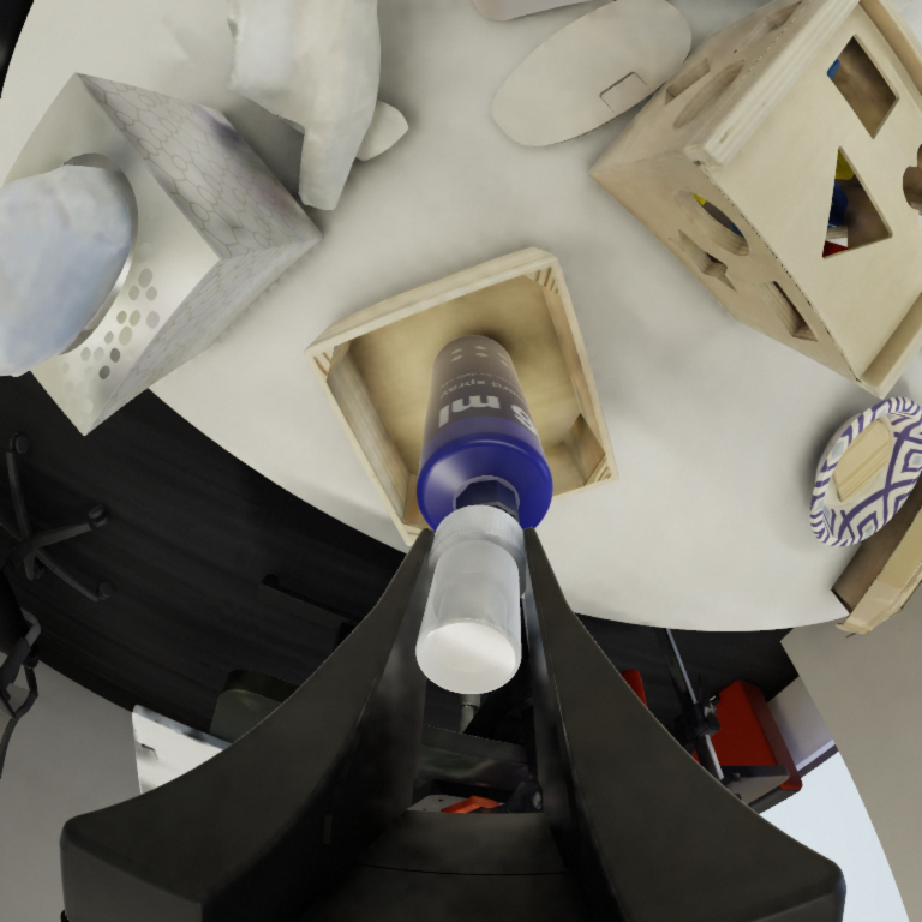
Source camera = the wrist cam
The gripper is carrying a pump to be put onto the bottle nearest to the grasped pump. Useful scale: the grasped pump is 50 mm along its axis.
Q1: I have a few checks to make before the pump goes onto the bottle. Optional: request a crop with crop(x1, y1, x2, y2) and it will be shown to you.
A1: crop(310, 360, 660, 710)
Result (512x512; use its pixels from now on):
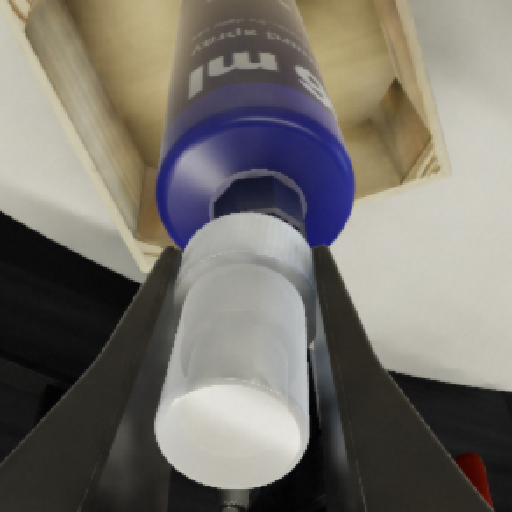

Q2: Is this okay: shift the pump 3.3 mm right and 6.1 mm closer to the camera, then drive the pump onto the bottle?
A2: Not yet. That move goes the wrong way. Tilt the pump's rear end 4.3° right and 12.9° farther from the camera, pivoting on its leading end. Shift the pump 3.3 mm right and 6.1 mm farther from the camera. Then push it straight on.

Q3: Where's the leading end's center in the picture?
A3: (248, 275)

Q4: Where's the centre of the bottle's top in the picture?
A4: (261, 246)

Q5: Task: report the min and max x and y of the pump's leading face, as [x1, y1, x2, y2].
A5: [180, 212, 316, 334]

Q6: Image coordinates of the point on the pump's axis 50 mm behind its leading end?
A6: (231, 437)

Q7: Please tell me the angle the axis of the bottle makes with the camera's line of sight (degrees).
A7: 37.5°

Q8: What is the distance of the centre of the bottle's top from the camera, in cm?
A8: 15.9 cm

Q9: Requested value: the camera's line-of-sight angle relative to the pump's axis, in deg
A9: 27.3°

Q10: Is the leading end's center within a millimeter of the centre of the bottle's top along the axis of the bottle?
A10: No

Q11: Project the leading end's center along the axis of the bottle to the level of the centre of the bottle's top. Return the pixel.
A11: (244, 226)

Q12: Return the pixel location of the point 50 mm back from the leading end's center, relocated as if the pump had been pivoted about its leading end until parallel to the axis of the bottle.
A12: (263, 486)
